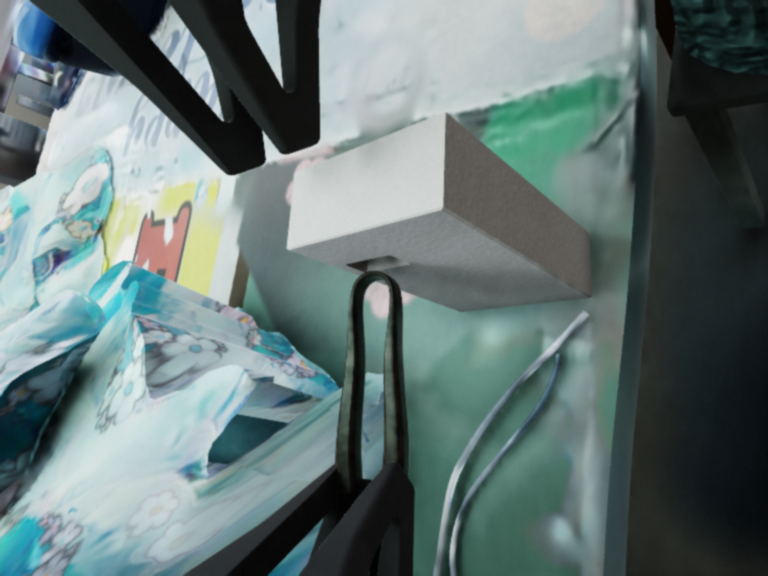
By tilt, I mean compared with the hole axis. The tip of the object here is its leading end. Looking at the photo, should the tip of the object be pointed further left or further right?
It should be pointed further right.
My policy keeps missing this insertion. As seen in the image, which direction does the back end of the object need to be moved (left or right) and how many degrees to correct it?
Left, 2.0 degrees
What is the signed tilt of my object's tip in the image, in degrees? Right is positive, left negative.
-2.0°
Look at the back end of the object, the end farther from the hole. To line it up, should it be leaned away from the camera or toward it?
Toward it
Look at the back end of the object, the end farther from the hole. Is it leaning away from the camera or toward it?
Away
